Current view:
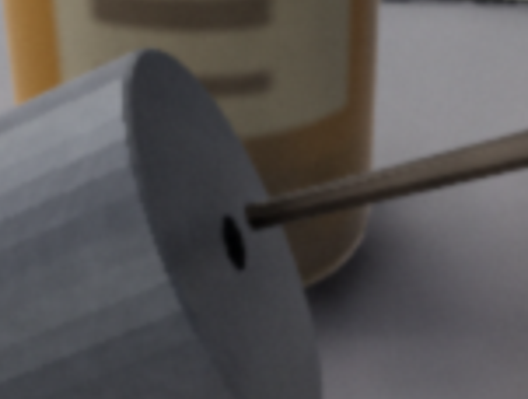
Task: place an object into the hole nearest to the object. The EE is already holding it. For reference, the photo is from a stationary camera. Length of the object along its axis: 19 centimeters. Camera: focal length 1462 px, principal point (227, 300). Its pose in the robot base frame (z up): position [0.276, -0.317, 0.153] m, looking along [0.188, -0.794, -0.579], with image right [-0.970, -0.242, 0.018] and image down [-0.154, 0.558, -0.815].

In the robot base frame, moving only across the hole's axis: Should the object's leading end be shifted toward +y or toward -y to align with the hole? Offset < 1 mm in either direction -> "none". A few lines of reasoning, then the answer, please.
Move toward the bottom of the picture ≈ 1.8 mm, along [-0.51, 0.39, -0.77]
Move further from the camera ≈ -2.0 mm, along [-0.05, -0.90, -0.43]
y: 1.8 × 0.39 + -2.0 × -0.9 = 2.5 mm
=> +y
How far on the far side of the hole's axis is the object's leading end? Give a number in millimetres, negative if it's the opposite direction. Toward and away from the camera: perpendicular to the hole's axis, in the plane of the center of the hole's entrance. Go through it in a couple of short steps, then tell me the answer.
Leading end at (249, 217), hole at (234, 242)
Gap along the axis ≈ 2.1 mm
Pushed straight in, it lands at (232, 225)
Its miss has a component of 5.1 px further from the camera
Scale that way ≈ 2.6 px/mm
Offset = 5.1 / 2.6 = 2.0 mm
=> +2.0
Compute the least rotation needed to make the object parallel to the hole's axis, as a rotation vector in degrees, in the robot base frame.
[3, 5, 7]
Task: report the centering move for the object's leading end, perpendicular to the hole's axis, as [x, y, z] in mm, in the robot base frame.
[-0.8, 2.5, -0.5]
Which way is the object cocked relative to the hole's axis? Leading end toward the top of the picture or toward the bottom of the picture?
Up
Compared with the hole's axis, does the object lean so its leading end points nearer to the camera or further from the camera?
Further
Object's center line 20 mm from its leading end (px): (432, 172)
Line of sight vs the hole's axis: 74 deg
